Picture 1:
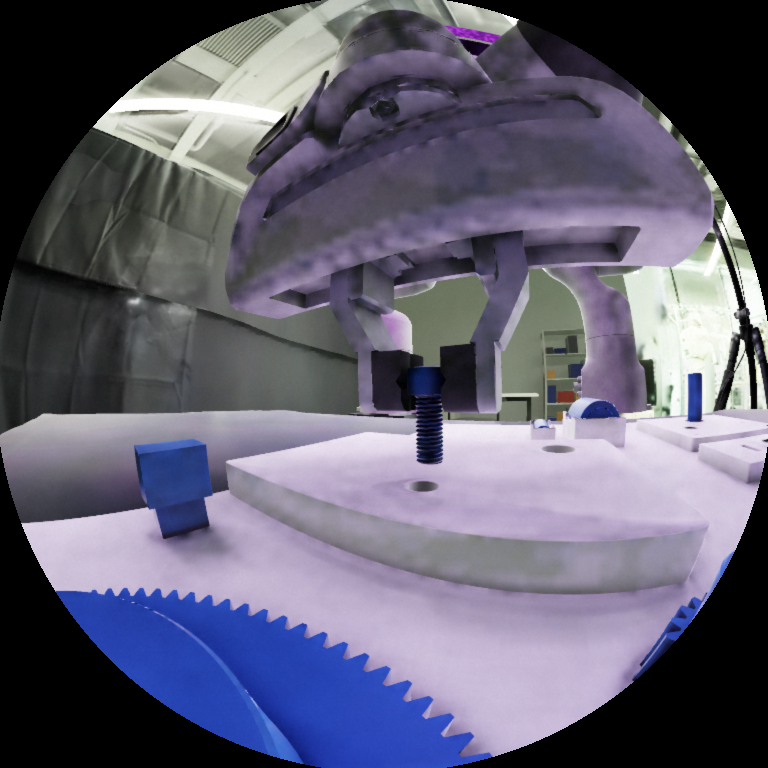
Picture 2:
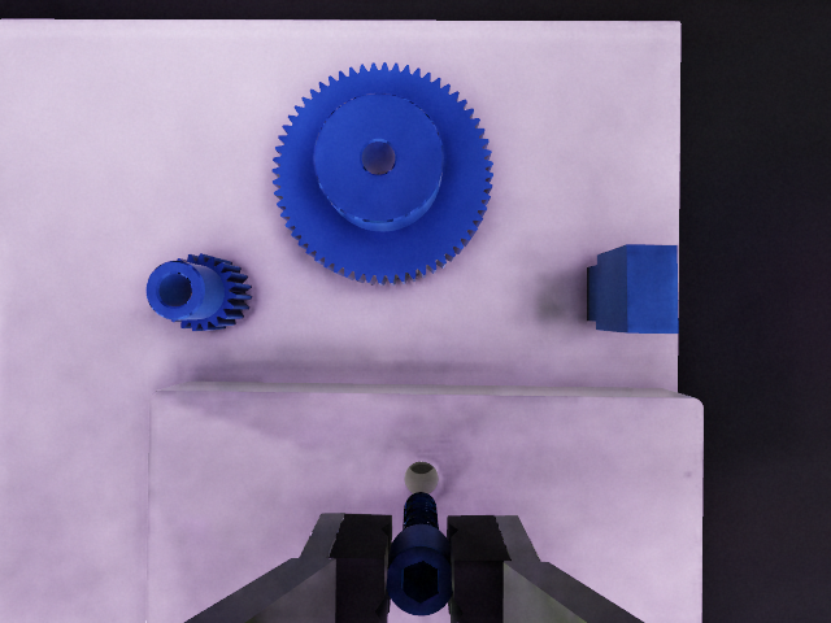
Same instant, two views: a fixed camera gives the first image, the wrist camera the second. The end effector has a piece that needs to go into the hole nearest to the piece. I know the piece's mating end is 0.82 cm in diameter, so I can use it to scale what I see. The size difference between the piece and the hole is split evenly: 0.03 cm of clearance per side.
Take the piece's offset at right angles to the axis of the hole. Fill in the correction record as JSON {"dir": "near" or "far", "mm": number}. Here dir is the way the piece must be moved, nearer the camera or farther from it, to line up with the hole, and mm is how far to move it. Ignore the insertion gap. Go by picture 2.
{"dir": "near", "mm": 4}
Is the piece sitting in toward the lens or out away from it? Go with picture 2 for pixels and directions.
out
